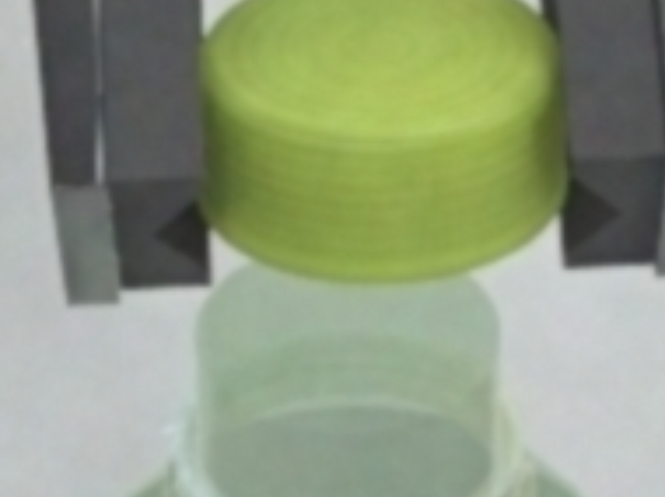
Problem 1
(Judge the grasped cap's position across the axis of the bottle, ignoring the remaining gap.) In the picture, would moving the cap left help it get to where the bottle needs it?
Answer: Yes
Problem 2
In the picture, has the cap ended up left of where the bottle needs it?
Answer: No
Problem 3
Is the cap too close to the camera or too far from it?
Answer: Too far
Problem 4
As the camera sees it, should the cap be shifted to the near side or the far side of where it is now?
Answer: the near side
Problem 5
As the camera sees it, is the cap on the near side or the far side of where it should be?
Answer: the far side
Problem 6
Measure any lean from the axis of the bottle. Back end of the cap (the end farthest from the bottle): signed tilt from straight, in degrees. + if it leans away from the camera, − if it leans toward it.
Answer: 5°
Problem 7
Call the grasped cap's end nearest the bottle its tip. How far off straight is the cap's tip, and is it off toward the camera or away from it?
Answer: 5°, toward the camera
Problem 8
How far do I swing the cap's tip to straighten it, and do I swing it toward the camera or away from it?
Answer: 5°, away from the camera
